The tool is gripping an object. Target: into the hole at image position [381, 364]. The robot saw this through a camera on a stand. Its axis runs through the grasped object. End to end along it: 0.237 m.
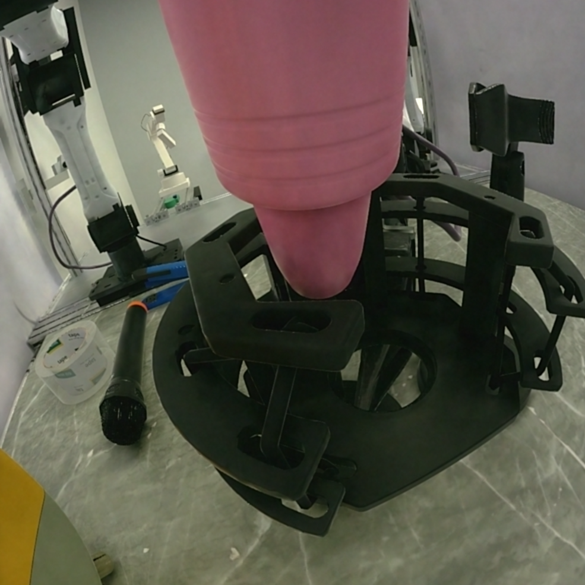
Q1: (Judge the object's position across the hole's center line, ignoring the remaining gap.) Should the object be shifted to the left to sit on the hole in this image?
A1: No
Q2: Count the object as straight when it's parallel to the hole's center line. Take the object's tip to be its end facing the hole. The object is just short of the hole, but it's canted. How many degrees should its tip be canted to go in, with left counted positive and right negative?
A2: -5°
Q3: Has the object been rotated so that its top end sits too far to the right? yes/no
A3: yes
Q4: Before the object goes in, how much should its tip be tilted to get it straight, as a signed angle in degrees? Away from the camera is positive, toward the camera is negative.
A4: -21°
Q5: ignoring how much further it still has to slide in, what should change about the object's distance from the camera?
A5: make it closer
